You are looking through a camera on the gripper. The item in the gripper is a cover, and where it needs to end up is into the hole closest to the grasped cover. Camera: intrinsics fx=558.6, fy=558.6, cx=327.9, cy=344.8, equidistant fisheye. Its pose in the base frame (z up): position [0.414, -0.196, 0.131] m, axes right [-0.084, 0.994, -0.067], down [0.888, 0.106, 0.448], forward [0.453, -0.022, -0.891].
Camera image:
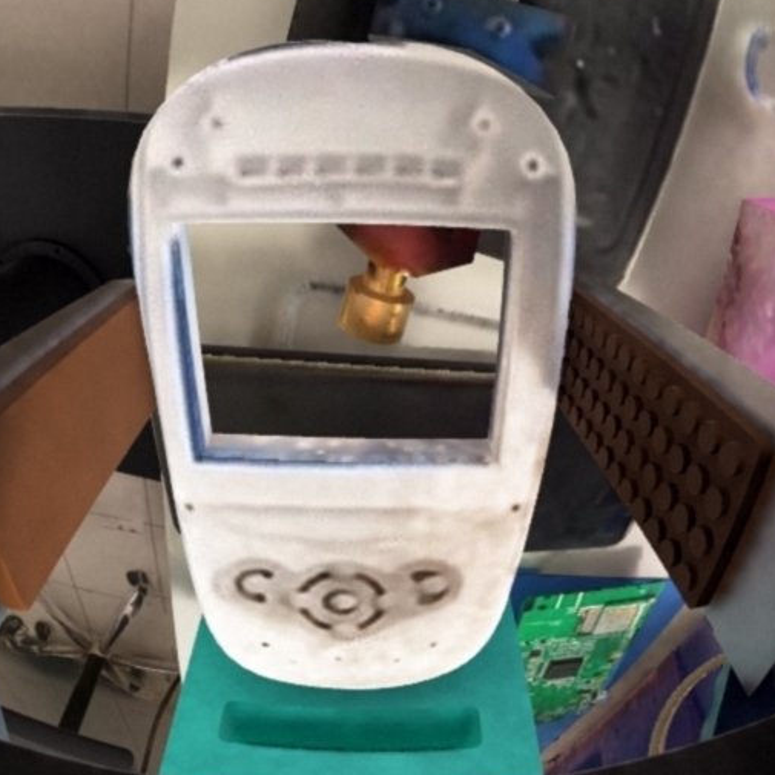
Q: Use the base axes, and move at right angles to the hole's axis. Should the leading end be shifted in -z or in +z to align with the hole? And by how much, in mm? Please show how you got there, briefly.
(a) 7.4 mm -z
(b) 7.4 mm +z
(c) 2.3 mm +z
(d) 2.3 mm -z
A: Move right ≈ -0.7 mm, along [-0.12, 0.99, -0.04]
Move away from the camera ≈ -7.4 mm, along [0.00, -0.04, -1.00]
z: -0.7 × -0.04 + -7.4 × -1.0 = 7.4 mm
Answer: b
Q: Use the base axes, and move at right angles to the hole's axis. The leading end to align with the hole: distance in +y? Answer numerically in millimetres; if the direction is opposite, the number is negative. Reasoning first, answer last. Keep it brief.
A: Move right ≈ -0.7 mm, along [-0.12, 0.99, -0.04]
Move away from the camera ≈ -7.4 mm, along [0.00, -0.04, -1.00]
y: -0.7 × 0.99 + -7.4 × -0.04 = -0.4 mm
Answer: -0.4
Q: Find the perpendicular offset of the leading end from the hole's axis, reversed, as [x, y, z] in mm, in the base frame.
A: [0.0, -0.3, 7.4]
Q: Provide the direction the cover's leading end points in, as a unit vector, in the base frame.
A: [0.99, 0.11, 0.12]
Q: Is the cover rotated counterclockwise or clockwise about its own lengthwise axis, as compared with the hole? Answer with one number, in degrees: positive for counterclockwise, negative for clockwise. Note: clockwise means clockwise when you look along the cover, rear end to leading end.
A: 2
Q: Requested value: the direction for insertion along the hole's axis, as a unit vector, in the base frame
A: [0.99, 0.12, 0.00]
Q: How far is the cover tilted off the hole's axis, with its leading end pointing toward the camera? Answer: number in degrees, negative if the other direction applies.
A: 7
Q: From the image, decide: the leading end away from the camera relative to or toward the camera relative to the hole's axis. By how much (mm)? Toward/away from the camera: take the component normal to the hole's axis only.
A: away, 7.4 mm
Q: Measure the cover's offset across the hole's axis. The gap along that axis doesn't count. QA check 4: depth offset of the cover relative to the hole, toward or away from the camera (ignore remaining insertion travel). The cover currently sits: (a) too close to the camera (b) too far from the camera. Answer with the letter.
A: b
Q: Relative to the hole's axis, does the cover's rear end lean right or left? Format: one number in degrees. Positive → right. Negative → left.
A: 1
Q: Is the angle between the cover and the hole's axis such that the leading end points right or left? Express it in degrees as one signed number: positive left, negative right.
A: 1
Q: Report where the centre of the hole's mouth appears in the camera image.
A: (350, 729)
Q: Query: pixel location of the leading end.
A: (352, 675)
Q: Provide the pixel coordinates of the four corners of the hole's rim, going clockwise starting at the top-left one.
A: (224, 700), (478, 705), (483, 748), (216, 741)
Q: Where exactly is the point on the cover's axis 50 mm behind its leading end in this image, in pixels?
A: (355, 517)
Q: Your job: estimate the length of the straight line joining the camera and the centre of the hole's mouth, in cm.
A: 15.4 cm
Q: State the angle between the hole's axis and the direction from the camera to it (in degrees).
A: 24°
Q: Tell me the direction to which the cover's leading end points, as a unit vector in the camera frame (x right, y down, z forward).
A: [0.01, 0.94, 0.34]
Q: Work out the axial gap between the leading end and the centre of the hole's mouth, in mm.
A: 17.1 mm
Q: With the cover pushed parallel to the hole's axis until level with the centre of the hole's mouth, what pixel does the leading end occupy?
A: (352, 705)
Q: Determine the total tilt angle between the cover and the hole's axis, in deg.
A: 7°
